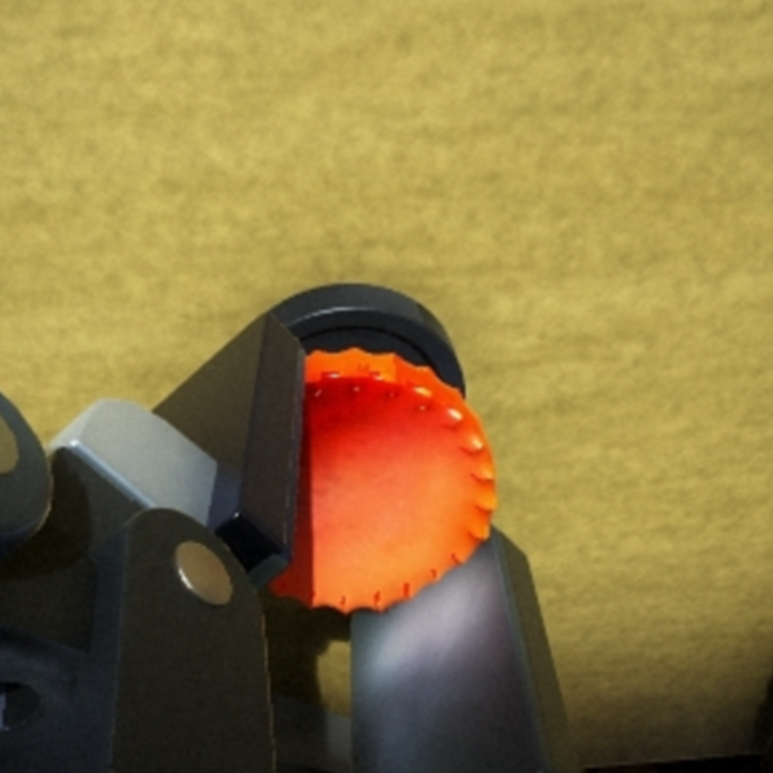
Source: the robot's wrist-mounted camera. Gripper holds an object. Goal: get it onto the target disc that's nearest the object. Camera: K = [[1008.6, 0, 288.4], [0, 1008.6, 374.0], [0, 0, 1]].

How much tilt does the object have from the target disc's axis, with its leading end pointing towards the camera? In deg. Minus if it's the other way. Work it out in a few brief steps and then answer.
Leading end at (350, 470)
10 mm back along its center line: (349, 522)
If it were straight, that would be at (360, 531)
The difference has a component of 9.6 px nearer to the camera
At about 6.86 px/mm, that's 9.6 / 6.86 = 1.4 mm
Its rear end leans asin(1.4 / 10) = 8° that way, so its leading end points further from the camera
=> -8
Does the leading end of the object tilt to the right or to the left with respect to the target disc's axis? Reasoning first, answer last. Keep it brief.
Leading end at (350, 470)
10 mm back along its center line: (349, 522)
If it were straight, that would be at (360, 531)
The difference has a component of 9.5 px to the left
At about 9.42 px/mm, that's 9.5 / 9.42 = 1.0 mm
Its rear end leans asin(1.0 / 10) = 6° that way, so its leading end points to the right
=> Right
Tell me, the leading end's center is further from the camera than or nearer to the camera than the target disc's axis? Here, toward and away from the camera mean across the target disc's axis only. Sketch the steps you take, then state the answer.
Leading end at (350, 470), target disc at (348, 409)
Gap along the axis ≈ 19.8 mm
Pushed straight on, it lands at (333, 372)
Its miss has a component of 39.6 px nearer to the camera
Scale that way ≈ 6.08 px/mm
Offset = 39.6 / 6.08 = 6.5 mm
=> Nearer
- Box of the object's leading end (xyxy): [211, 345, 491, 580]
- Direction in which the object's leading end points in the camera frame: [0.06, -0.47, 0.88]
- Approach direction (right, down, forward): [-0.06, -0.57, 0.82]
